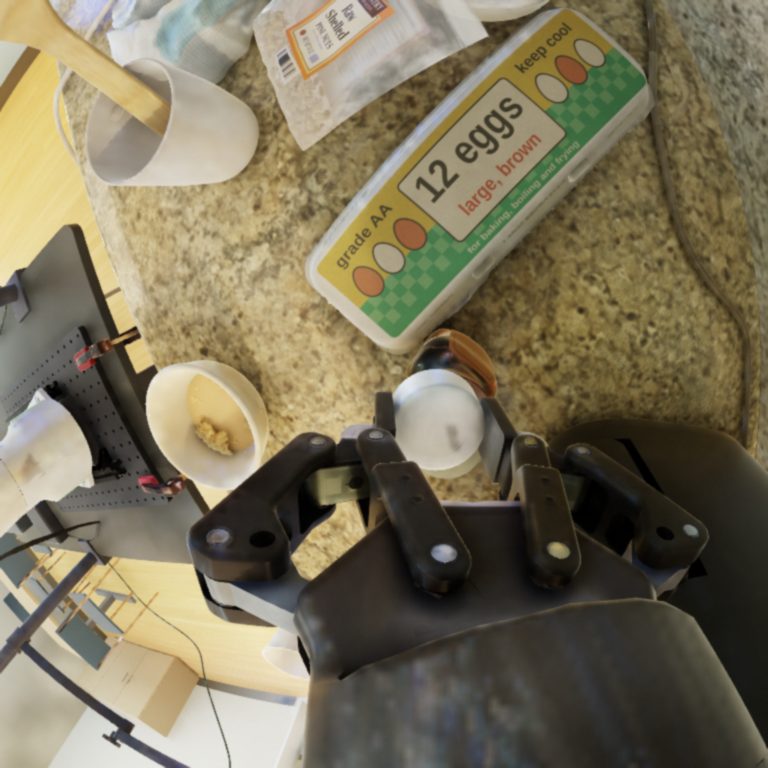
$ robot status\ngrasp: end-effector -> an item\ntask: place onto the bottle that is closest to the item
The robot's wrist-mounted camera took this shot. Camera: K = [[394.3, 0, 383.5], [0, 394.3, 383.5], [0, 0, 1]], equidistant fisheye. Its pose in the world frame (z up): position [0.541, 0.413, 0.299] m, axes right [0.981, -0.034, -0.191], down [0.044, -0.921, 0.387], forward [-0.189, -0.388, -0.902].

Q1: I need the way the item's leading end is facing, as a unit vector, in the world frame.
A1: [-0.19, -0.10, -0.98]
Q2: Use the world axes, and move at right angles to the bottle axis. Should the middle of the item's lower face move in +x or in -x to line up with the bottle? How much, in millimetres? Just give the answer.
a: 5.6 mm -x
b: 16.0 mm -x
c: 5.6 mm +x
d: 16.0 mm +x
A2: c
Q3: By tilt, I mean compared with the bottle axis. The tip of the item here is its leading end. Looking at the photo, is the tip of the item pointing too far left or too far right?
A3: It's pointing too far left.
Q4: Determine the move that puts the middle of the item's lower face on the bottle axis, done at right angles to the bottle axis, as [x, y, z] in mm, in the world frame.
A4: [5.6, -23.6, 0.0]
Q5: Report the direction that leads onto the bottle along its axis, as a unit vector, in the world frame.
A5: [0.00, 0.00, -1.00]
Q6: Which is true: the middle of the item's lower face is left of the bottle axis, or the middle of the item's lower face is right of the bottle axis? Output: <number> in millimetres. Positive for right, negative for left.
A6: -7.6
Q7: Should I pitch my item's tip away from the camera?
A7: No.
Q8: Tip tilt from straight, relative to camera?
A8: 6.8° away from the camera.
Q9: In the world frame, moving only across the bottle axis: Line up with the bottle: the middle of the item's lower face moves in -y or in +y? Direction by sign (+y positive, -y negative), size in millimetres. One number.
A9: -23.6
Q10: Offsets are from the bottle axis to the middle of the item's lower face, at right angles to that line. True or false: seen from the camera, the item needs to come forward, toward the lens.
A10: False
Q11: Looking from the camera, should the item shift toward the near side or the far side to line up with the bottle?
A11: Far side
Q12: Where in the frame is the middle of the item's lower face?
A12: (433, 412)
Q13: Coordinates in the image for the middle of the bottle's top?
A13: (445, 450)
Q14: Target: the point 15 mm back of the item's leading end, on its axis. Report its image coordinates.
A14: (438, 425)
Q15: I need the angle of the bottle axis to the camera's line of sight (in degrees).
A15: 32.5 degrees
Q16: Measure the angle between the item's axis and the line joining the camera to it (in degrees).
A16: 22.3 degrees
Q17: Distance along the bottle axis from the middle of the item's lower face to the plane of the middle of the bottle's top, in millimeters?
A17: 6.3 mm
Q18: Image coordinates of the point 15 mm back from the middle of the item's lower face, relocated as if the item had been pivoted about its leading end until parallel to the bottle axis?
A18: (431, 428)
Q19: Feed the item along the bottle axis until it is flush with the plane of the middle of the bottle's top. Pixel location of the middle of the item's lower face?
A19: (434, 406)
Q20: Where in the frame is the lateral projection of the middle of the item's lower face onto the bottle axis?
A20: (444, 457)
